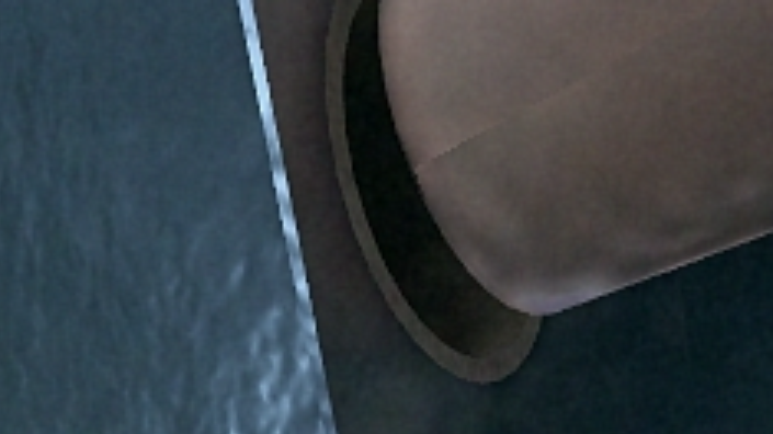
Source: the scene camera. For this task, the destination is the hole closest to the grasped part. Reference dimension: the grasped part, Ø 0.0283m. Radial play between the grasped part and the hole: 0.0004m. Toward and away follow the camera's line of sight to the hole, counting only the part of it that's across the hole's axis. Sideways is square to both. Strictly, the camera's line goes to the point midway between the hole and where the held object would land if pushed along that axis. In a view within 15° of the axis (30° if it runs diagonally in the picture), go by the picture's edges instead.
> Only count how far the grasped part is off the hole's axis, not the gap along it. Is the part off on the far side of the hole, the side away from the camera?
No
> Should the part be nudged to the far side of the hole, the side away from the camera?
Yes
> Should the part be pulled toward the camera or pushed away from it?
pushed
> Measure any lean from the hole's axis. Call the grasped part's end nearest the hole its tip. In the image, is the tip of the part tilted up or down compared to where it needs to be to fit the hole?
down
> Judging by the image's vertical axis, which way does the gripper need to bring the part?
Down
